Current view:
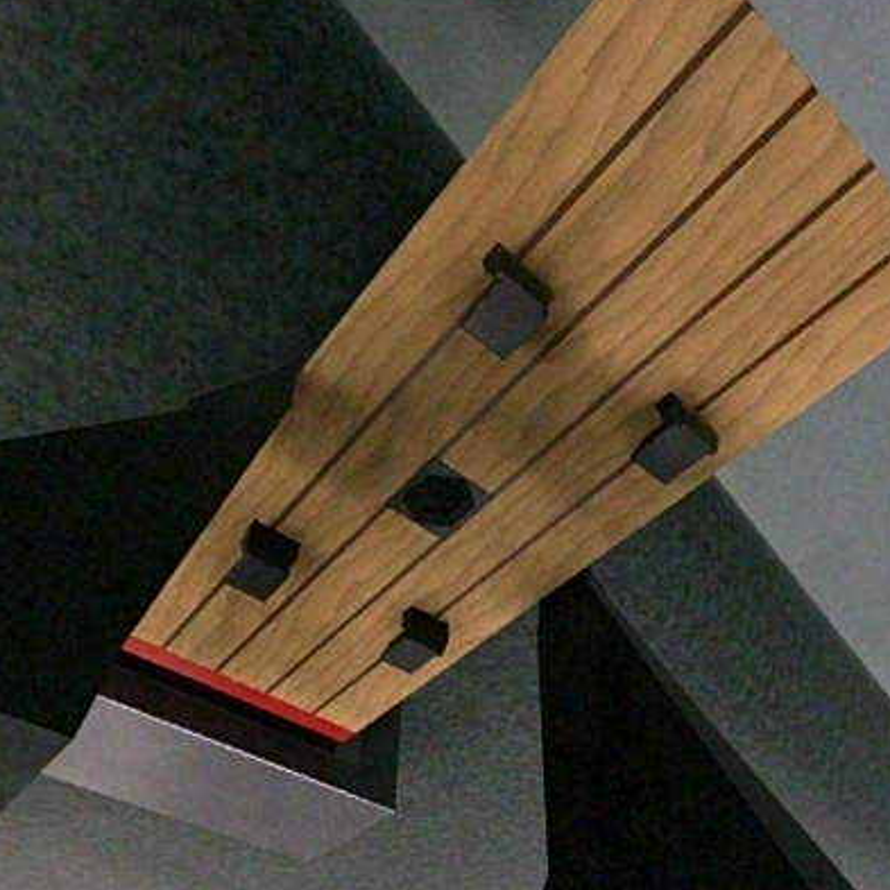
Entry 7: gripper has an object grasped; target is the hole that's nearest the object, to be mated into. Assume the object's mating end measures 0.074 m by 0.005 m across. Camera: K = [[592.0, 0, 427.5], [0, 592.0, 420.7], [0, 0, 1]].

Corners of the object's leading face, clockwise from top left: (105, 621), (344, 725), (342, 742), (95, 638)
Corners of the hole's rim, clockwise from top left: (97, 623), (338, 728), (334, 754), (82, 650)
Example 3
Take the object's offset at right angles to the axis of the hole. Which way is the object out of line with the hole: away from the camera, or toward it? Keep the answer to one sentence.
It is out of line toward the camera.
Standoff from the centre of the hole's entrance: 8 mm
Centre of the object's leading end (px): (231, 685)
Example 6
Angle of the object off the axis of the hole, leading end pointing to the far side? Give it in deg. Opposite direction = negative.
-1
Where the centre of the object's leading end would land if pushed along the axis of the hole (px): (216, 698)
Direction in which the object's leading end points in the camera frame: [-0.63, 0.64, 0.43]
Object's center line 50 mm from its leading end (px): (335, 589)
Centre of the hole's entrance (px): (223, 693)
